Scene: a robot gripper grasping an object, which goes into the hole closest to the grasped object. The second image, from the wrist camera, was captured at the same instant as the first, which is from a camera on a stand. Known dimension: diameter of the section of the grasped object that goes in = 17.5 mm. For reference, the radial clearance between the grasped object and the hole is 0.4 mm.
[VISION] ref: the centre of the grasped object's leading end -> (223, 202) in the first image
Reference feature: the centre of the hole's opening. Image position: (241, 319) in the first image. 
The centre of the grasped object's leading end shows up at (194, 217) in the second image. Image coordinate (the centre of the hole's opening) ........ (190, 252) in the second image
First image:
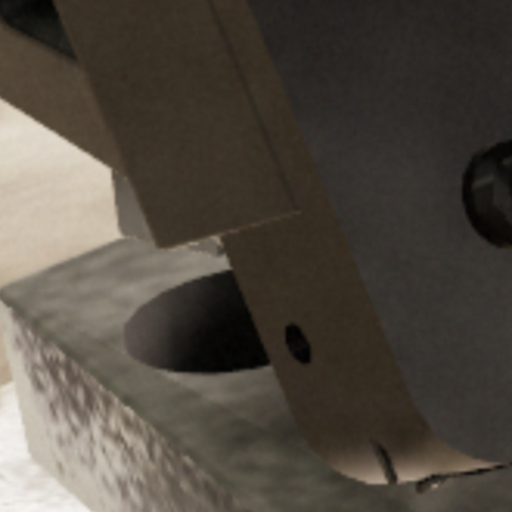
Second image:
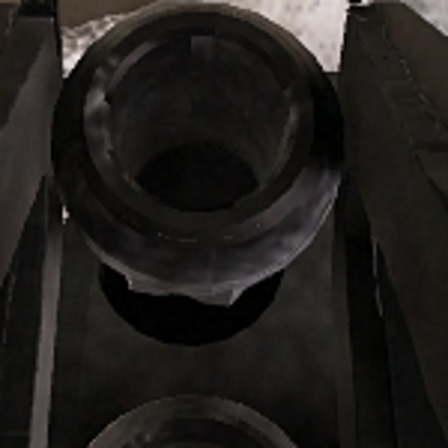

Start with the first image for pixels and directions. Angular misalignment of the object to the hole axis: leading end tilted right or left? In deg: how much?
3.1° left

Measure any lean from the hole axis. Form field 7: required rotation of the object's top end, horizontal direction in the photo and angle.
Left, 3.1°

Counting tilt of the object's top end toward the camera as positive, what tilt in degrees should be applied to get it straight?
-5.6°

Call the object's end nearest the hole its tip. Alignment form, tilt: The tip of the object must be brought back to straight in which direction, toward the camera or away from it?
The tip must be brought back 5.6° toward the camera.

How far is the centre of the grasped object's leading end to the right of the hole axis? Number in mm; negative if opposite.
0.2
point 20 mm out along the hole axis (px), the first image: (197, 76)
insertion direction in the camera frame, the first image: [0.15, 0.87, 0.46]
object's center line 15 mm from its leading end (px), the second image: (197, 171)
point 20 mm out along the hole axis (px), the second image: (194, 173)
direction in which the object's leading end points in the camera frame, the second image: [-0.05, 0.32, 0.95]
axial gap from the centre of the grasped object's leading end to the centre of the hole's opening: 9.7 mm
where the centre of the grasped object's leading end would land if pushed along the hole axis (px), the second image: (192, 252)
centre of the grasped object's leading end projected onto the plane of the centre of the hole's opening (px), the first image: (244, 318)
